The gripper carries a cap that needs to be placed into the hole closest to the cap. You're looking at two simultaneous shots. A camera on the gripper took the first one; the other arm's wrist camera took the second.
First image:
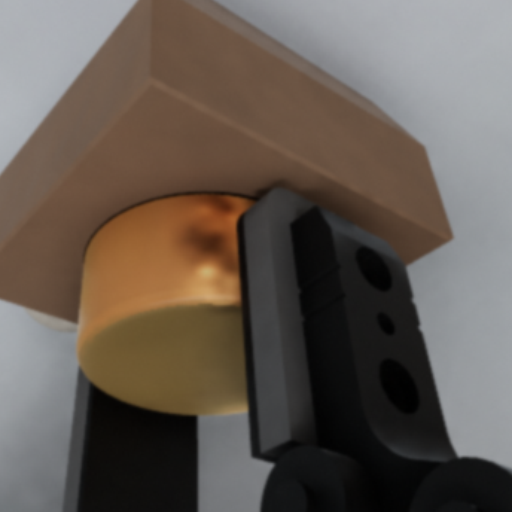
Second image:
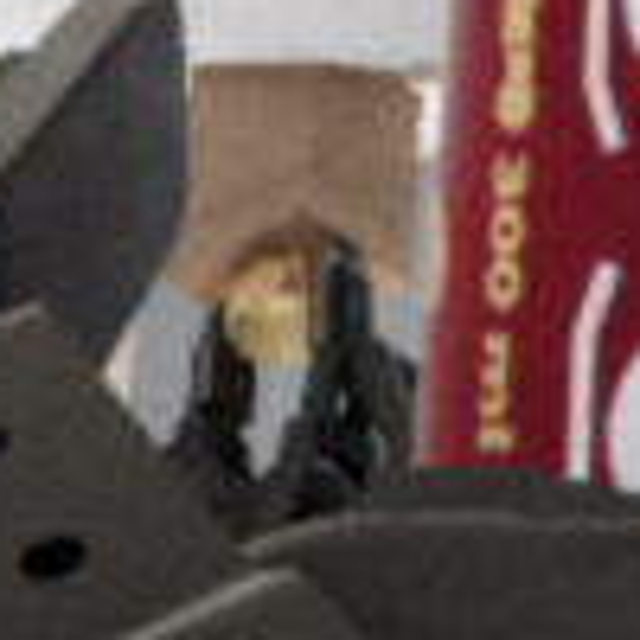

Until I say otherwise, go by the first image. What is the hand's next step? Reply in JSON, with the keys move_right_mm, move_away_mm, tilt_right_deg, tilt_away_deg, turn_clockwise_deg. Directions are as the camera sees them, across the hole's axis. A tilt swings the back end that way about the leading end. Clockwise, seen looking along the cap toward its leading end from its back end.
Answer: {"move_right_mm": 0.0, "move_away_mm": 0.3, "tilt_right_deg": 1, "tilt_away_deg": 1, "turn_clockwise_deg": 0}
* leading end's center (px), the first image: (202, 268)
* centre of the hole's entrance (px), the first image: (202, 267)
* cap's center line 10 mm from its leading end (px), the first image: (203, 319)
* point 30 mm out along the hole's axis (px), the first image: (208, 438)
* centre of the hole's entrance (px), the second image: (289, 284)
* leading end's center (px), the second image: (288, 285)
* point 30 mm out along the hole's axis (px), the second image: (284, 361)
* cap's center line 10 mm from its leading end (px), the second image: (287, 311)
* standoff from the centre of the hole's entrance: 0.5 mm
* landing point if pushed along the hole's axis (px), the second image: (288, 284)
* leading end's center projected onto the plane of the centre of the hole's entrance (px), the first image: (202, 265)
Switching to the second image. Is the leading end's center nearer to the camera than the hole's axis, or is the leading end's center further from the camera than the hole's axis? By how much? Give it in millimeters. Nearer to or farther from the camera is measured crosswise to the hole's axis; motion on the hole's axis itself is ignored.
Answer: 0.3 mm further
